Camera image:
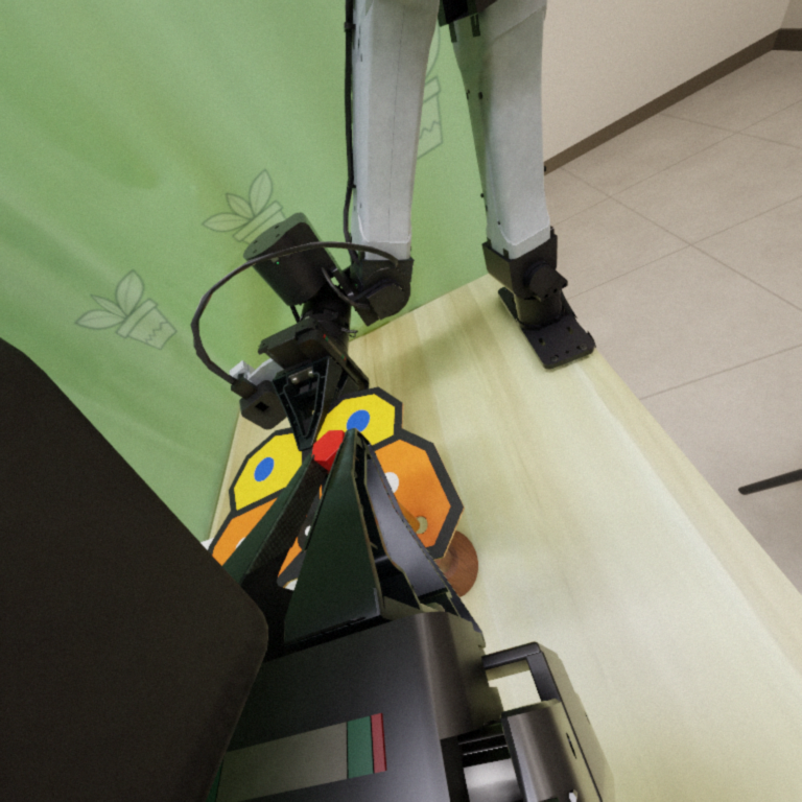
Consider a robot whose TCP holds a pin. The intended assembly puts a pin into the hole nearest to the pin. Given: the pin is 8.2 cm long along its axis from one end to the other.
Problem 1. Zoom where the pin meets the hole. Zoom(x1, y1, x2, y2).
zoom(380, 460, 490, 570)
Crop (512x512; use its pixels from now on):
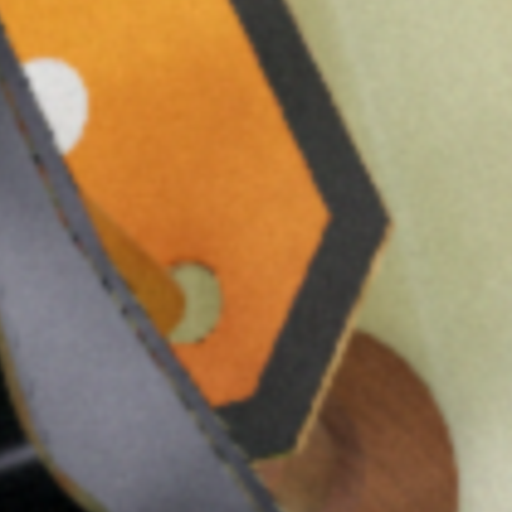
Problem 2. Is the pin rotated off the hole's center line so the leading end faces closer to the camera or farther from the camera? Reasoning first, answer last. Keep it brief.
If it were straight, the pin would be seen about 26° from end-on
It's seen about 35° from end-on
Its tail end leans 35 - 26 = 9° farther from the camera, so its leading end points closer to the camera
So: Closer
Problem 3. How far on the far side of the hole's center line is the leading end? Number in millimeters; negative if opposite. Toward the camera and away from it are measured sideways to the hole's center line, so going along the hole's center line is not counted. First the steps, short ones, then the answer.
Leading end at (161, 312), hole at (184, 302)
Gap along the axis ≈ 3.8 mm
Pushed straight in, it lands at (173, 318)
Its miss has a component of 3.1 px farther from the camera
Scale that way ≈ 7.47 px/mm
Offset = 3.1 / 7.47 = 0.4 mm
So: 0.4
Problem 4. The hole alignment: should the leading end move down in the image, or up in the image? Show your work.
Leading end at (161, 312), hole at (184, 302)
Gap along the axis ≈ 3.8 mm
Pushed straight in, it lands at (173, 318)
Its miss has a component of 19.6 px down in the image
Scale that way ≈ 8.46 px/mm
Offset = 19.6 / 8.46 = 2.3 mm
So: Up
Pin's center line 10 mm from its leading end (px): (124, 278)
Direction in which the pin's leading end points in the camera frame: [0.46, 0.66, 0.59]
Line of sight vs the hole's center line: 25°
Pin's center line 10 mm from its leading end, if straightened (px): (128, 295)
